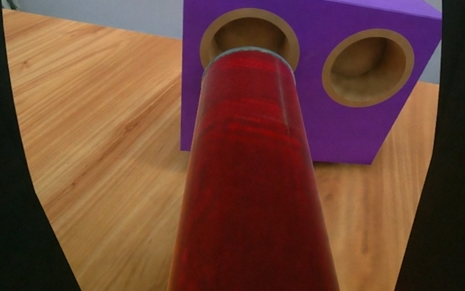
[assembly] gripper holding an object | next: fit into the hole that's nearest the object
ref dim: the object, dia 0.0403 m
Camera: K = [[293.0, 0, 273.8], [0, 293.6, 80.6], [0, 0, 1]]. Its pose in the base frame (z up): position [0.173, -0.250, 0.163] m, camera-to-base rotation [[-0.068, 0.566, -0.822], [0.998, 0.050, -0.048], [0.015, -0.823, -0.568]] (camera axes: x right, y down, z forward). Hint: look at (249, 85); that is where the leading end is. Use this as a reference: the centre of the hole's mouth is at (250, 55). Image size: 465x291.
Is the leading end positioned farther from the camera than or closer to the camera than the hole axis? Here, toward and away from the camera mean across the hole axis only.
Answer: Farther

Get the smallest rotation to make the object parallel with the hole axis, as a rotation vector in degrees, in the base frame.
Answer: [1, -4, -1]

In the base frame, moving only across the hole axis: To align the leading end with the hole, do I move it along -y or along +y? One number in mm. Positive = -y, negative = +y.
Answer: -1

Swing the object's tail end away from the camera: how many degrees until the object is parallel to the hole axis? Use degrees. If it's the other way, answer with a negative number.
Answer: -4

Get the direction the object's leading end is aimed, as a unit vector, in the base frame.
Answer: [-0.99, -0.15, 0.07]

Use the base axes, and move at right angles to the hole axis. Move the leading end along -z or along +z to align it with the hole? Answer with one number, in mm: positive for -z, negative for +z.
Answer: -1
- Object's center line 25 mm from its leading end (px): (250, 128)
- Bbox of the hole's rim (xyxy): [208, 17, 290, 88]
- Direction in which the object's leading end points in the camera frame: [-0.08, -0.62, 0.78]
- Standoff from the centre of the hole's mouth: 25 mm
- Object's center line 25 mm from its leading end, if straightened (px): (249, 125)
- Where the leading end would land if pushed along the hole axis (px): (249, 57)
